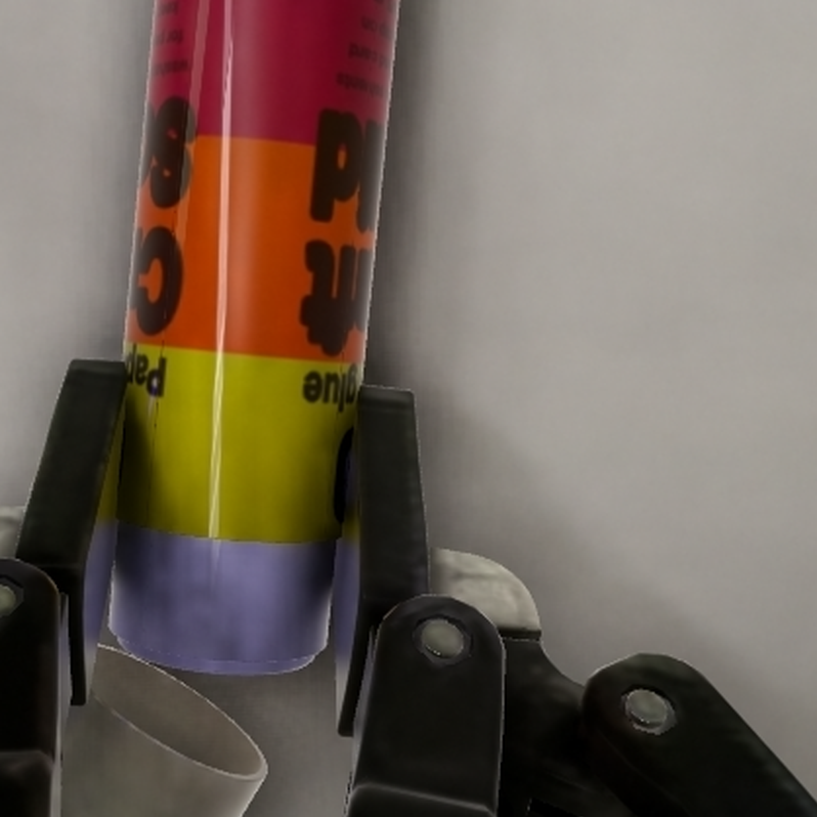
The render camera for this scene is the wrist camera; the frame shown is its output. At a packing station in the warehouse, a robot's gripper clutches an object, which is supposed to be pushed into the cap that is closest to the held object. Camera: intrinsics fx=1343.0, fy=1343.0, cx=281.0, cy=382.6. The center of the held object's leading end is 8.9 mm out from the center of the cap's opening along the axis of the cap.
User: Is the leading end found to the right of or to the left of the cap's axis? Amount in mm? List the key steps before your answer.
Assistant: Leading end at (216, 649), cap at (167, 707)
Gap along the axis ≈ 8.9 mm
Pushed straight in, it lands at (178, 710)
Its miss has a component of 11.4 px to the right
Scale that way ≈ 8.18 px/mm
Offset = 11.4 / 8.18 = 1.4 mm
Answer: 1.4 mm right
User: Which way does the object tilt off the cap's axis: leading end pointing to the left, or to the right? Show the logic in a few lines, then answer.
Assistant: Leading end at (216, 649)
50 mm back along its center line: (254, 243)
If it were straight, that would be at (430, 303)
The difference has a component of 180.0 px to the left
At about 8.2 px/mm, that's 180.0 / 8.2 = 22.0 mm
Its tail end leans asin(22.0 / 50) = 26° that way, so its leading end points to the right
Answer: Right
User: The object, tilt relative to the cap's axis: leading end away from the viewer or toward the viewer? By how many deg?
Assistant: 3° away
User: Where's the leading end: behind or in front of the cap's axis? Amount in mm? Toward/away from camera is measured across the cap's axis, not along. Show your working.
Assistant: Leading end at (216, 649), cap at (167, 707)
Gap along the axis ≈ 8.9 mm
Pushed straight in, it lands at (178, 710)
Its miss has a component of 3.8 px away from the viewer
Scale that way ≈ 2.23 px/mm
Offset = 3.8 / 2.23 = 1.7 mm
Answer: 1.7 mm behind
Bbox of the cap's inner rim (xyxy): [70, 645, 261, 774]
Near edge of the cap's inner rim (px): (149, 735)
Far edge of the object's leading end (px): (227, 628)
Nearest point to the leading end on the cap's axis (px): (205, 646)
